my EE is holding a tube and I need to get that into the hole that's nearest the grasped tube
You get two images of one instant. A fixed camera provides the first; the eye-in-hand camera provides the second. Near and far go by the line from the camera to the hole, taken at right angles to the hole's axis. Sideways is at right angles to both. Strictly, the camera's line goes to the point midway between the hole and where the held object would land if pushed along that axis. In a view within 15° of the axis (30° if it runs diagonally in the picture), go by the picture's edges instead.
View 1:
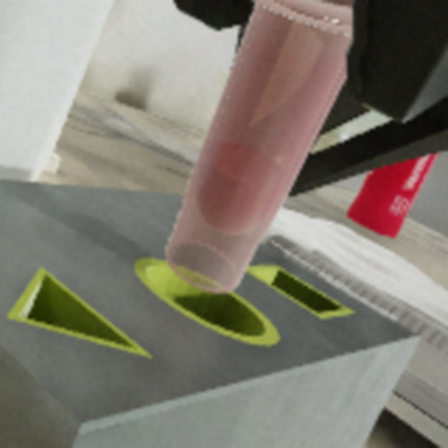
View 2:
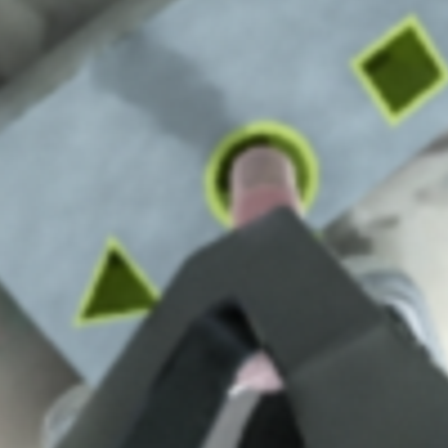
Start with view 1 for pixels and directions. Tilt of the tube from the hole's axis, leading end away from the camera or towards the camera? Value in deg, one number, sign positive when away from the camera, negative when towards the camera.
22

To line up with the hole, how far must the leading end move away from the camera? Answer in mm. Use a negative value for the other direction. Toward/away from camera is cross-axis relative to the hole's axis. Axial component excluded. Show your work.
View 1: leading end at (201, 265), hole at (204, 298)
View 2: leading end at (262, 173), hole at (262, 180)
Let g be the gap along the axis, d the offset away from view 1's camera, and s the offset to the right in view 1
s ≈ -1.6 mm
In view 1 it looks 3.0 mm out along the axis: 0.95 g + 0.3 d = 3.0
In view 2 it looks -0.7 mm across the axis (down is positive): -0.98 d - 0.2 s = -0.7
Solving: g = 2.8 mm, d = 1.0 mm
So: -1.0
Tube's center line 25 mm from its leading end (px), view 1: (290, 62)
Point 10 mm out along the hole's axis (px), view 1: (244, 214)
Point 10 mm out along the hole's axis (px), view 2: (285, 199)
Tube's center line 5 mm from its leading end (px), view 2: (264, 194)
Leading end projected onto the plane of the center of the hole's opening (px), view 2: (256, 167)
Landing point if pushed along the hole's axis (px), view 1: (190, 288)

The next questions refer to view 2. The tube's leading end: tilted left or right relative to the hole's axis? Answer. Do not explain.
Right

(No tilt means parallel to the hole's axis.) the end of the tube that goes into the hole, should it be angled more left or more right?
left
